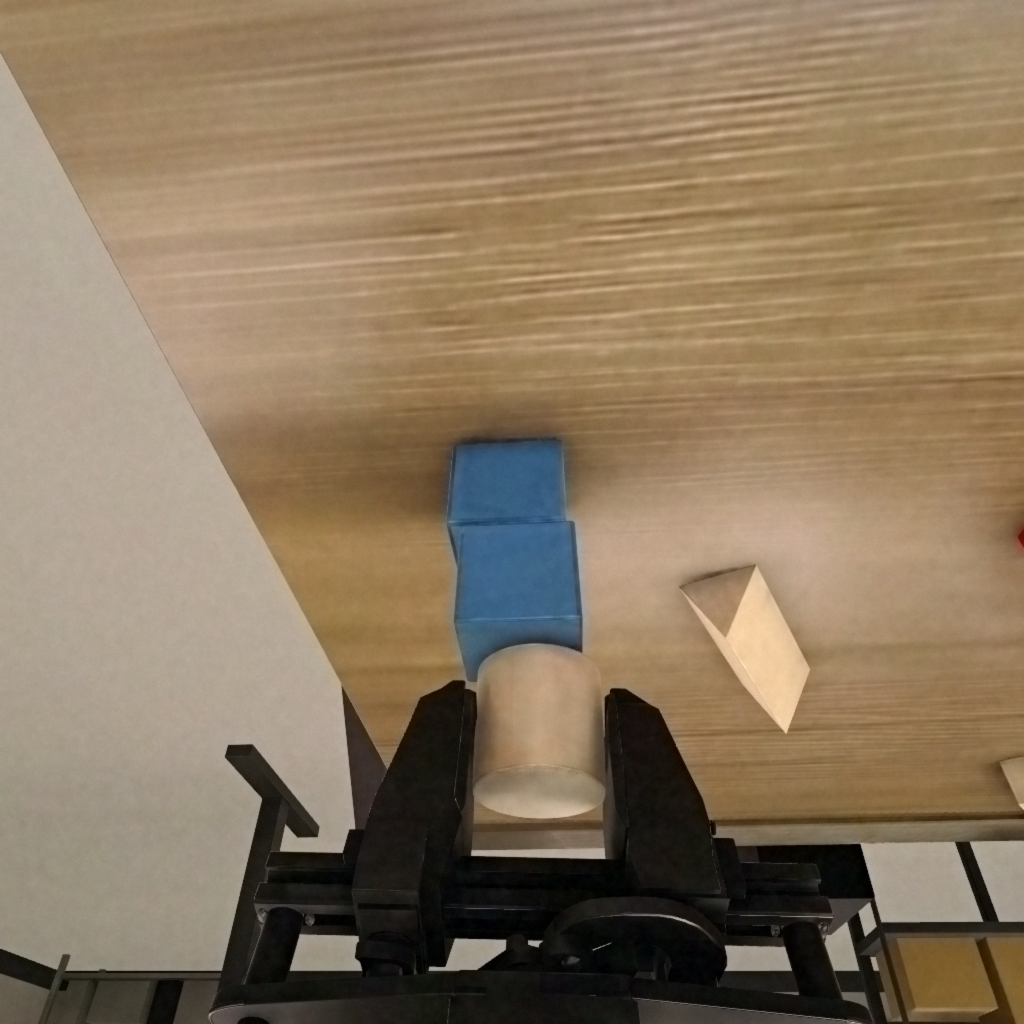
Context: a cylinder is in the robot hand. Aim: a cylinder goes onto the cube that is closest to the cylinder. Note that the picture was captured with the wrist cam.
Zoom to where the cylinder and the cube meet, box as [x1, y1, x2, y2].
[420, 560, 690, 830]
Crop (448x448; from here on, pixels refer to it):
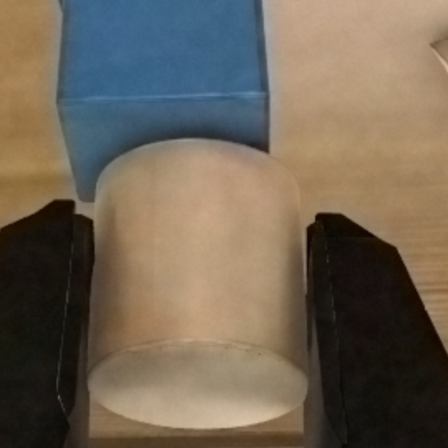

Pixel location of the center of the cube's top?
(168, 153)

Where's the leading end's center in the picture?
(197, 190)

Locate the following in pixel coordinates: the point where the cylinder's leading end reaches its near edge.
(198, 135)

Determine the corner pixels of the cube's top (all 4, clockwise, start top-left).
(52, 101), (271, 94), (271, 200), (77, 205)

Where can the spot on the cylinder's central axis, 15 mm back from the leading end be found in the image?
(197, 287)

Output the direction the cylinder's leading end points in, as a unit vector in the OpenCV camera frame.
[0.03, -0.75, 0.66]

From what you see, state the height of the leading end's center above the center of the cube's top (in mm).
1.2

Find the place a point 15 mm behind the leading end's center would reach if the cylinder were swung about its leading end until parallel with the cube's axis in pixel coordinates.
(198, 288)

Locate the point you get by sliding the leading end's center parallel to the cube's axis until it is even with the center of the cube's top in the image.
(197, 183)

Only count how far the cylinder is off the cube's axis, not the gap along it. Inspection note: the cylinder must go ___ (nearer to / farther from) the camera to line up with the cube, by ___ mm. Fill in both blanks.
Nearer to, 8.2 mm

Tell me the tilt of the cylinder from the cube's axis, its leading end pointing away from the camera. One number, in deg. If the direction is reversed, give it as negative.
0
